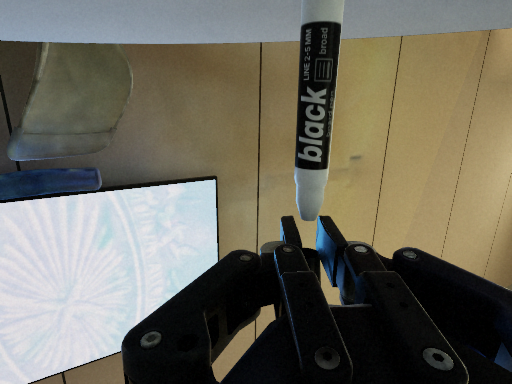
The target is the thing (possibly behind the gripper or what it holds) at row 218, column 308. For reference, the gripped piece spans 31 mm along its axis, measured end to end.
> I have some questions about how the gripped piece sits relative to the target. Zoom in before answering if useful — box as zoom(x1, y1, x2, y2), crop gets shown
zoom(260, 180, 360, 280)
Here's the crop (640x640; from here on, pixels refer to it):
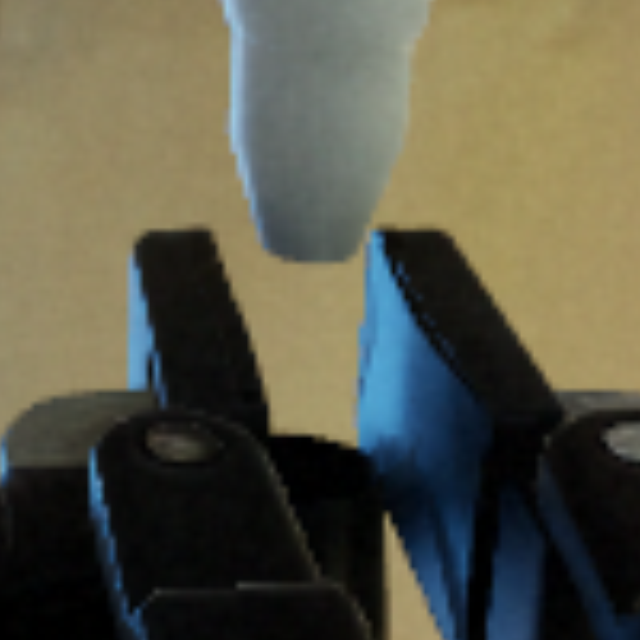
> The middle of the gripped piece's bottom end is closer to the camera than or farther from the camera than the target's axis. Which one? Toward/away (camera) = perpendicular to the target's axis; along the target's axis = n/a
closer
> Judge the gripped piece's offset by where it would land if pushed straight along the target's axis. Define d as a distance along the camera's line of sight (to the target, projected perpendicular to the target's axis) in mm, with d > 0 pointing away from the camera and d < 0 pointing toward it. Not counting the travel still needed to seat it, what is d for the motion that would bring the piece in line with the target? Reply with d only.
2.5
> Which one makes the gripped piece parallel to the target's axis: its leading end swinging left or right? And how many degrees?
1 degree right
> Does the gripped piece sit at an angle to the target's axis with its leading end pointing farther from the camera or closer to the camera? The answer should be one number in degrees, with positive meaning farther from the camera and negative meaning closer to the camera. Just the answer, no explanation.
5
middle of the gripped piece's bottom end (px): (293, 464)
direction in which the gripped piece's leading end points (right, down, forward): [0.02, -0.98, -0.19]
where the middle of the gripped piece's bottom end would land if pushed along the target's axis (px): (307, 257)
